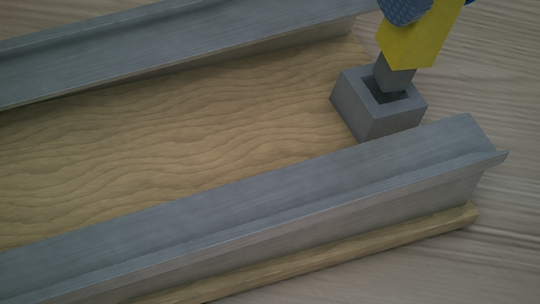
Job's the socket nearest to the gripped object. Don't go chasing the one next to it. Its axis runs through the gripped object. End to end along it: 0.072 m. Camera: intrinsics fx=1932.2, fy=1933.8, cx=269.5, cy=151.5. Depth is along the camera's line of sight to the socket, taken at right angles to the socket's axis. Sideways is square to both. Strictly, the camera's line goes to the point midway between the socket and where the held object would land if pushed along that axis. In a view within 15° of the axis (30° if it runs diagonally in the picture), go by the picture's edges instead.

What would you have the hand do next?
Turn the gripped object 8 degrees counterclockwise, as seen from its rear end. Then push it straight in.
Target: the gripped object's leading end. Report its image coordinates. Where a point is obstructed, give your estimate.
[387, 83]
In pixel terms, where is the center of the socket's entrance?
[385, 87]
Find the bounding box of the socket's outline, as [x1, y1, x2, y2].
[361, 71, 408, 104]
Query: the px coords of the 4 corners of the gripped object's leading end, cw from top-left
[371, 74], [393, 72], [404, 91], [381, 94]
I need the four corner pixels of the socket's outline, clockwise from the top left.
[361, 78], [390, 71], [408, 97], [379, 104]
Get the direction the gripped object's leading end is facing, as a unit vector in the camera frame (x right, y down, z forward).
[-0.28, 0.64, 0.71]
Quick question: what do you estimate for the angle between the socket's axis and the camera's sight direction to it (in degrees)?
47 degrees
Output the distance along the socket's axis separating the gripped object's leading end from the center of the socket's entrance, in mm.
2.8 mm
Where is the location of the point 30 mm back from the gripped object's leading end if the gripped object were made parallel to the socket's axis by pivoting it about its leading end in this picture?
[411, 33]
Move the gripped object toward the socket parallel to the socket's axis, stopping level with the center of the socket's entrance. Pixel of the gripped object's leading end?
[385, 87]
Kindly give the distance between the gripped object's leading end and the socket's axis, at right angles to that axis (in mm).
0.2 mm
